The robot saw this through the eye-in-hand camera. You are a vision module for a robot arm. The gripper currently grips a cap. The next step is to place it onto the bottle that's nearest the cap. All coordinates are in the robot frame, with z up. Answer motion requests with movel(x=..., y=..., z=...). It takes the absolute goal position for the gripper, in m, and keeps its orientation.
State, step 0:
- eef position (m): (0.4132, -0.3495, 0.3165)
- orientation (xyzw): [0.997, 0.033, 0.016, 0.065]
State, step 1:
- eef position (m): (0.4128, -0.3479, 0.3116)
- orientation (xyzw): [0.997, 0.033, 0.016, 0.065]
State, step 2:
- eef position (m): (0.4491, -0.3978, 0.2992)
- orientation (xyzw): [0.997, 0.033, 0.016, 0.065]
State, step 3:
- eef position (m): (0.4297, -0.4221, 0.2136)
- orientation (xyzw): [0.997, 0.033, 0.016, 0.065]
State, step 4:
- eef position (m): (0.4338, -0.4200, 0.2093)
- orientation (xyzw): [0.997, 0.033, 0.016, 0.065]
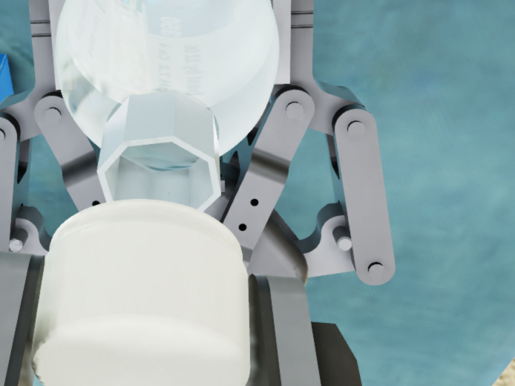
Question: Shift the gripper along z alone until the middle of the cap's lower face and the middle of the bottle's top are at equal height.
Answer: movel(x=0.4338, y=-0.4200, z=0.1798)
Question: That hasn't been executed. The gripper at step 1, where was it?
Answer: (0.4128, -0.3479, 0.3116)
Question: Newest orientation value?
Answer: [0.997, 0.033, 0.016, 0.065]
